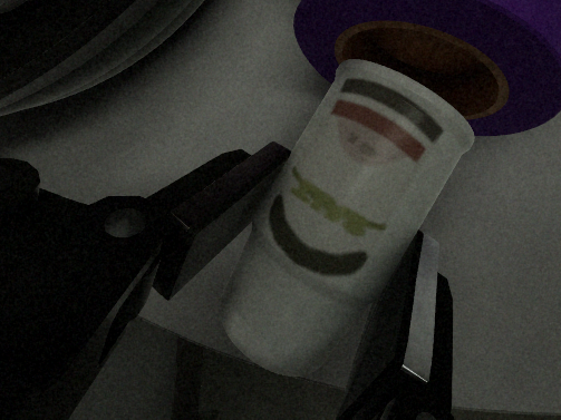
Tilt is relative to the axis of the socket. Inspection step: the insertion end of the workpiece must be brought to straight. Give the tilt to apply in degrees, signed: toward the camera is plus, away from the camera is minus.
-7°
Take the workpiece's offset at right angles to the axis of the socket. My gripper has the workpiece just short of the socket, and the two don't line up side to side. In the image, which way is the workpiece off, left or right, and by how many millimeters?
Left, 0.7 mm
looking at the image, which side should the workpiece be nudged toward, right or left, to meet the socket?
right
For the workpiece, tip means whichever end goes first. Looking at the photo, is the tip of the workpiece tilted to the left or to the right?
To the right.
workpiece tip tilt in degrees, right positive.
11
